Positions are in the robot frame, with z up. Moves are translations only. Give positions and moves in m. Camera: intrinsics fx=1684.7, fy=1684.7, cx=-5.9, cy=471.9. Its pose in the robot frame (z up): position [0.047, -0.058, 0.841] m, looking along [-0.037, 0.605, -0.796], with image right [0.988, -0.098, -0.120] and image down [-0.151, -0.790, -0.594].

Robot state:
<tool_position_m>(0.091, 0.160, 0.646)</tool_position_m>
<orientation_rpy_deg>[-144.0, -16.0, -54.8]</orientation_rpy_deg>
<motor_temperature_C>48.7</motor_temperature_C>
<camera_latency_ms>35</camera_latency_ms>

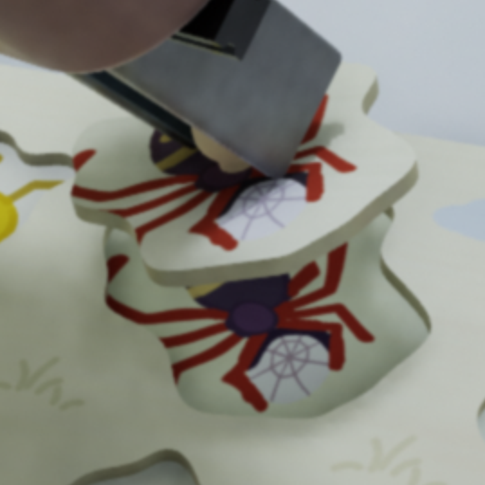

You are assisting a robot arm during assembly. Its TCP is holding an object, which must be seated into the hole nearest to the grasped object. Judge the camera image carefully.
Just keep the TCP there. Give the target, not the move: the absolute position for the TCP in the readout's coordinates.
(0.091, 0.160, 0.646)
